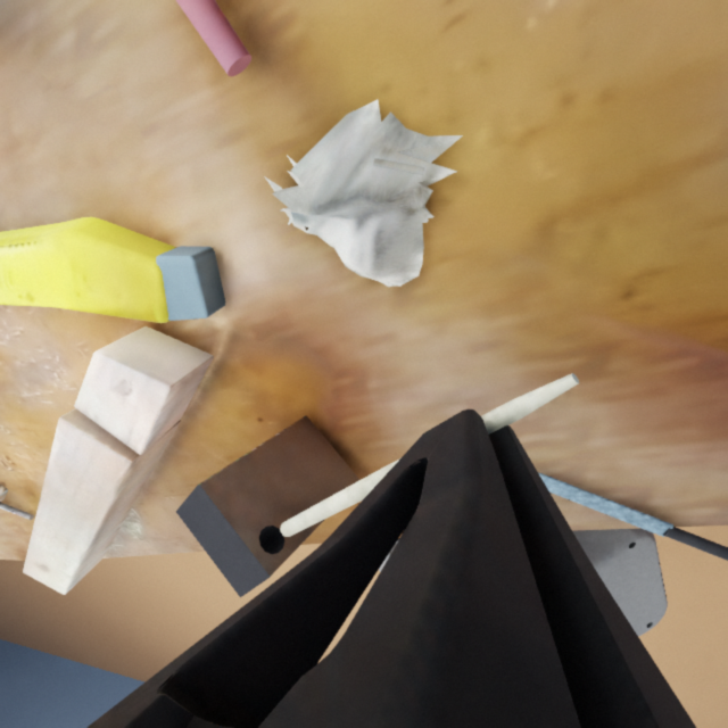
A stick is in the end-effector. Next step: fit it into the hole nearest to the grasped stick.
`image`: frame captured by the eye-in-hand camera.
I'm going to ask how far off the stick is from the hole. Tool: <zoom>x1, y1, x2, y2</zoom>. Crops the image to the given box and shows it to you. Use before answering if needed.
<zoom>240, 450, 360, 570</zoom>
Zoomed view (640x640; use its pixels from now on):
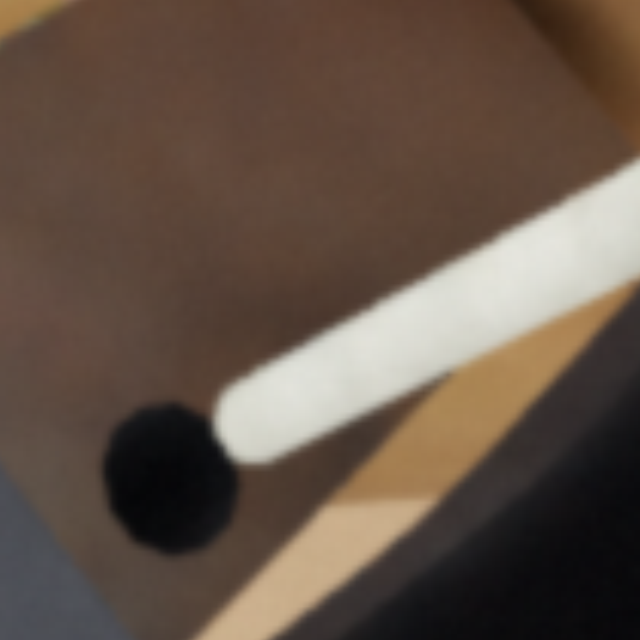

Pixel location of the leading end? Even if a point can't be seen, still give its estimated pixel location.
(251, 421)

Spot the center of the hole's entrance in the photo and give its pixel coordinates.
(172, 477)

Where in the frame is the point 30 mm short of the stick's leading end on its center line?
(540, 269)

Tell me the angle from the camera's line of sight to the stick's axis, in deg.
32 degrees

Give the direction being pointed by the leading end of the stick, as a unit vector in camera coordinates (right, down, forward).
[-0.61, 0.50, 0.62]

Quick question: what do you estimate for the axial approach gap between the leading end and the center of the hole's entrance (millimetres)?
9.5 mm

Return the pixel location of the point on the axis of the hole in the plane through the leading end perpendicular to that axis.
(245, 418)

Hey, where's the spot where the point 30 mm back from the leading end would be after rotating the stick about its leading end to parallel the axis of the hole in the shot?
(527, 202)

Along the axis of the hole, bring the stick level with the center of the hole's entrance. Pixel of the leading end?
(177, 480)

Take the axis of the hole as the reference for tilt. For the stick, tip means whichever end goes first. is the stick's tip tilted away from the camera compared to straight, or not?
yes

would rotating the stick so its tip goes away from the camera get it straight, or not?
no

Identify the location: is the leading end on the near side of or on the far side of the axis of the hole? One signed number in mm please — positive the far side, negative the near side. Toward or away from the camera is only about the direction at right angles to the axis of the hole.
+0.2

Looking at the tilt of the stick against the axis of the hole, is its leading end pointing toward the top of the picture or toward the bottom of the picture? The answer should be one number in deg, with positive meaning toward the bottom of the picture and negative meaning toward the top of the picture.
-6

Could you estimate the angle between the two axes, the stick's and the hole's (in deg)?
7 degrees

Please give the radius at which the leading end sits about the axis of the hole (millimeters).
0.4 mm
